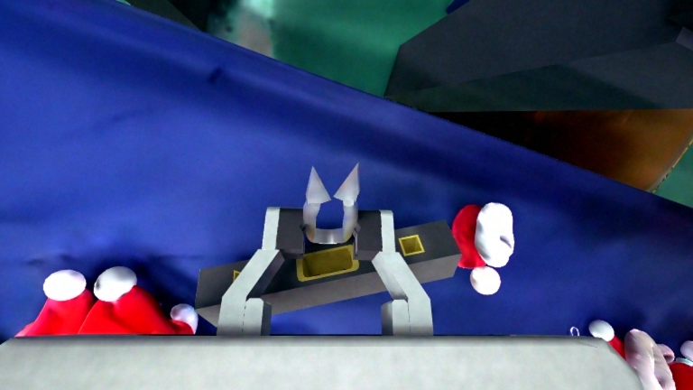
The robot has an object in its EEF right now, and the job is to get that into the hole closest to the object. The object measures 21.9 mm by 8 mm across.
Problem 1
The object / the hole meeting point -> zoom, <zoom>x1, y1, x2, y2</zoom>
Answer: <zoom>210, 80, 440, 310</zoom>
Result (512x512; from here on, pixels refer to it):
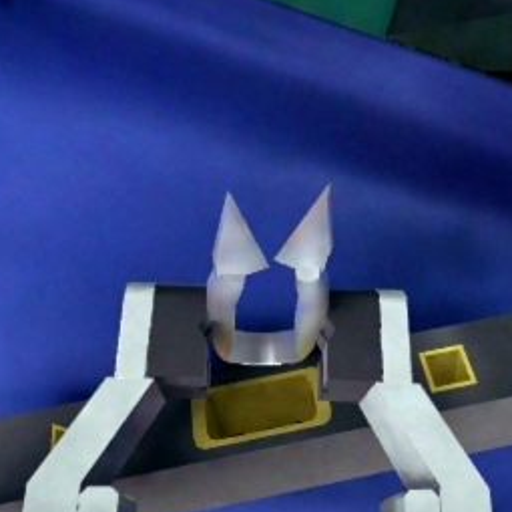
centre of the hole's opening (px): (260, 406)
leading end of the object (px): (262, 349)
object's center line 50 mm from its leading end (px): (268, 299)
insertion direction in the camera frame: [0.09, 0.64, 0.77]
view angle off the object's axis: 10°
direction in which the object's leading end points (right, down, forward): [-0.08, 0.31, 0.95]
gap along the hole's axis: 5.2 mm
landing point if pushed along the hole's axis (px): (265, 360)
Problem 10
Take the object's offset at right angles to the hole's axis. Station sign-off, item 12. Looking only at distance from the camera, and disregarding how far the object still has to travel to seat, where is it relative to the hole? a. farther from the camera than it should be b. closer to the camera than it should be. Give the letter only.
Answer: a
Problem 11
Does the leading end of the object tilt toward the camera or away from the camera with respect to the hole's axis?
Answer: away
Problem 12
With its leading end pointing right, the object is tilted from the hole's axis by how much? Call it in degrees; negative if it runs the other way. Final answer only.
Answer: -3
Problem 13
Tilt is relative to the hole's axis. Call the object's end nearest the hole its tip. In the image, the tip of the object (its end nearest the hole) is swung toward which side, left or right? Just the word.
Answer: left
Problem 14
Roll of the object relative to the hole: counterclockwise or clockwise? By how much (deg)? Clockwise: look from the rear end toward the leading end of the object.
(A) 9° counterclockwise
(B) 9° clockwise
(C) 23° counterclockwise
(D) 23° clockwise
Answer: B
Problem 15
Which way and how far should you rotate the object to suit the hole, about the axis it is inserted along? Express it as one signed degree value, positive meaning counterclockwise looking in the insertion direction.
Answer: +9°
